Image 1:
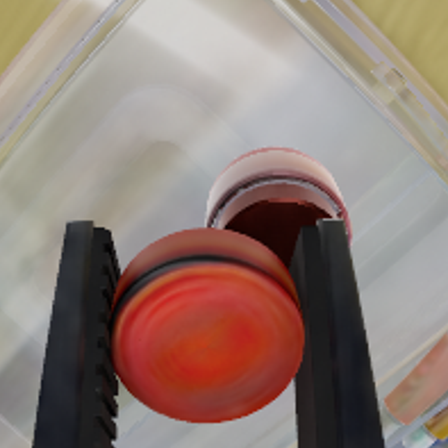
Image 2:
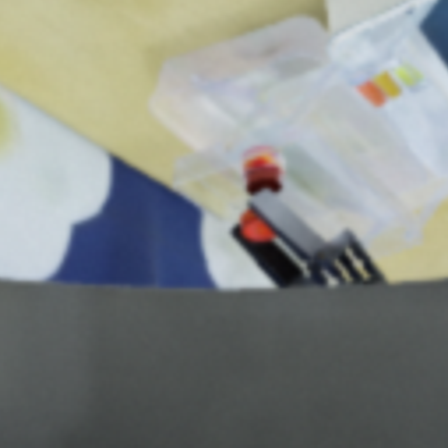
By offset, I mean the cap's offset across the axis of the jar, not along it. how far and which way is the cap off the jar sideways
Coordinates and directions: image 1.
14.8 mm left

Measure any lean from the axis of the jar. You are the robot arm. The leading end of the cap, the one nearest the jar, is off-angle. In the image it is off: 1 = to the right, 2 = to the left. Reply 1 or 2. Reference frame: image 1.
2

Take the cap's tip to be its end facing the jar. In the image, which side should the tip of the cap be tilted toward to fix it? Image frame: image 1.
Right

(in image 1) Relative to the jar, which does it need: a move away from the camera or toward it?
toward

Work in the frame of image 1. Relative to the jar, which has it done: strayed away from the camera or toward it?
away

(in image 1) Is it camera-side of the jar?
No.
